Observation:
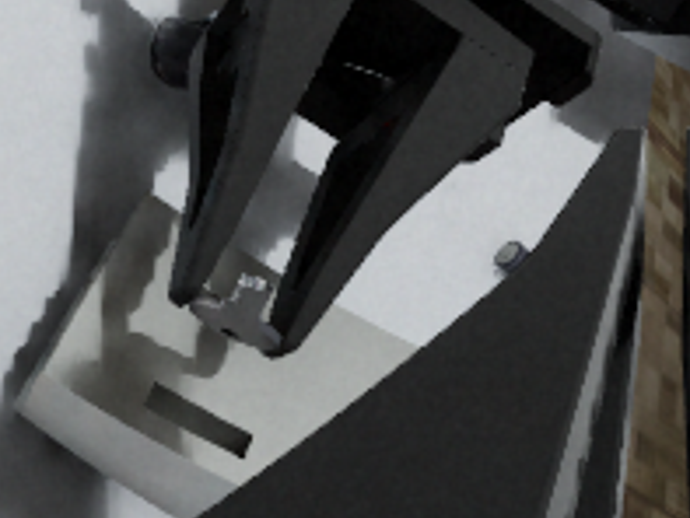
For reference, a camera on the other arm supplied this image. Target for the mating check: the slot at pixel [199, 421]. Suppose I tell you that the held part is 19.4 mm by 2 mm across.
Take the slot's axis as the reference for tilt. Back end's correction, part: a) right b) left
a
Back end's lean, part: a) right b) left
b
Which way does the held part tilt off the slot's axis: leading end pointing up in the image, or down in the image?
up
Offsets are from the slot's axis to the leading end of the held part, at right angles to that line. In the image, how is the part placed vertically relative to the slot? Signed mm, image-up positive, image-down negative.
+9.9 mm
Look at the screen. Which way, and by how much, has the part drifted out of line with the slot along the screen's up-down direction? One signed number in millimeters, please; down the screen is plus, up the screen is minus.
-9.9 mm
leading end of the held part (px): (229, 333)
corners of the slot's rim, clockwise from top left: (155, 381), (253, 434), (244, 460), (143, 406)
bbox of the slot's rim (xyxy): [143, 381, 253, 460]
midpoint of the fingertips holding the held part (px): (229, 327)
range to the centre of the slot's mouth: 22.6 cm
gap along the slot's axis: 29.1 mm
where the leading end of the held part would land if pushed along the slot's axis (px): (192, 375)
